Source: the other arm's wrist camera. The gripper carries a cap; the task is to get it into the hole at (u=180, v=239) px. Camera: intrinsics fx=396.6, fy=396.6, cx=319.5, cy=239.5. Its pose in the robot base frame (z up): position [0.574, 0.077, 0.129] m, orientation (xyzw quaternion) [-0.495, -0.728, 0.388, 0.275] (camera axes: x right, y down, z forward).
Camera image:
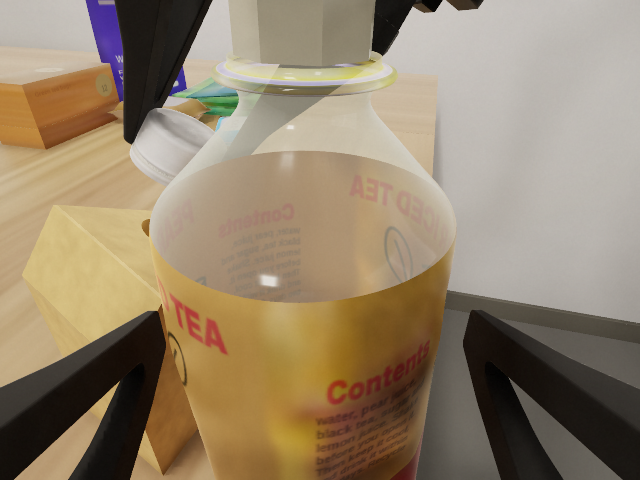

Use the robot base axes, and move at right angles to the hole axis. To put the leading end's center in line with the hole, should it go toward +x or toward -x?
-x
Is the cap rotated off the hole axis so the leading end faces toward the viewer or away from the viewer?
Away
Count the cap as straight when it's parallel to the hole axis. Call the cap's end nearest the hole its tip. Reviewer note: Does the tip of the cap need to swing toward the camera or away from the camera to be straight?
The tip needs to swing 13° toward the camera.
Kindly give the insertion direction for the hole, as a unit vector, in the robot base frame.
[0.45, -0.37, -0.81]
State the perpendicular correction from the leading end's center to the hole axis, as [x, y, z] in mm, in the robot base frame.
[-22.0, 0.8, -12.5]
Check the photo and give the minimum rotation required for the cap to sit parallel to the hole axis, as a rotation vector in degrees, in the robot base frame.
[4, -10, 7]
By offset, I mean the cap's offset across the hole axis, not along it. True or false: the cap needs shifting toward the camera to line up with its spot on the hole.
False
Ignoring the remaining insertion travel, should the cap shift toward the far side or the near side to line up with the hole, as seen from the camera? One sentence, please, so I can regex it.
It should shift toward the far side.
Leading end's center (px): (173, 168)
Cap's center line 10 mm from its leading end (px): (184, 144)
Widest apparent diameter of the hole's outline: 81 px
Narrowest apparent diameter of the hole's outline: 28 px
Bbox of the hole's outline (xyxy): [141, 218, 215, 261]
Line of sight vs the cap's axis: 64°
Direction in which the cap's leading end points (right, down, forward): [-0.54, 0.74, 0.41]
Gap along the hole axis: 32 mm
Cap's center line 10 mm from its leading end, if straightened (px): (185, 143)
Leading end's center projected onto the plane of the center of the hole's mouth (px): (135, 240)
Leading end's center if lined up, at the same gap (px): (214, 177)
